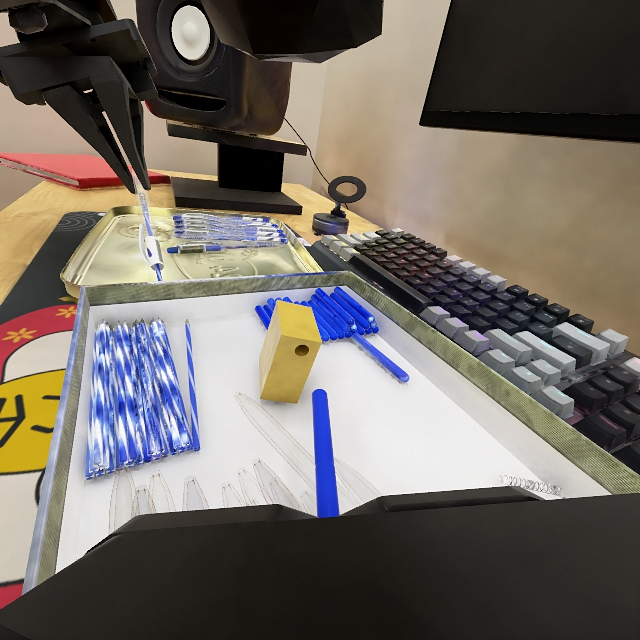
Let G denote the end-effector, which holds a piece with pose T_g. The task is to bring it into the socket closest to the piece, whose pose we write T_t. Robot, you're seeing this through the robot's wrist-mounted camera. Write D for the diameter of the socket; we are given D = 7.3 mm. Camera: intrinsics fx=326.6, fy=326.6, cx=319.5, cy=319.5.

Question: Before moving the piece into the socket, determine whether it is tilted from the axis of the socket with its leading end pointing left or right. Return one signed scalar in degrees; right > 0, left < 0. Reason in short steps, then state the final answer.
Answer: Leading end at (319, 394)
30 mm back along its center line: (324, 456)
If it were straight, that would be at (334, 455)
The difference has a component of 10.1 px left
At about 2.94 px/mm, that's 10.1 / 2.94 = 3.4 mm
Its tail end leans asin(3.4 / 30) = 7° that way, so its leading end points right
Answer: 7
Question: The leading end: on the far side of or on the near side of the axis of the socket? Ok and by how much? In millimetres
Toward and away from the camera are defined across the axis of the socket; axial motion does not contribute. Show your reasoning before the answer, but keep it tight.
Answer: Leading end at (319, 394), socket at (301, 350)
Gap along the axis ≈ 34.6 mm
Pushed straight in, it lands at (307, 346)
Its miss has a component of 2.6 px to the near side
Scale that way ≈ 1.58 px/mm
Offset = 2.6 / 1.58 = 1.6 mm
Answer: Near side, 1.6 mm
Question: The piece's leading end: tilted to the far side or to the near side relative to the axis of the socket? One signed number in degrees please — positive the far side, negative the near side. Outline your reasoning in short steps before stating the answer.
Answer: If it were straight, the piece would be seen about 45° from end-on
It's seen about 44° from end-on
Its tail end leans 45 - 44 = 1° to the near side, so its leading end points to the far side
Answer: 1
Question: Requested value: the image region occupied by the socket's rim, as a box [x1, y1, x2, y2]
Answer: [294, 344, 309, 356]
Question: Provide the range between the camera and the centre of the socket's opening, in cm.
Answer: 16.8 cm
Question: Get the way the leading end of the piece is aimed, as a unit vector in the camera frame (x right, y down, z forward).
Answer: [-0.05, -0.51, 0.86]
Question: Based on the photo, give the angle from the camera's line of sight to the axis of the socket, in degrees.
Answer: 37°
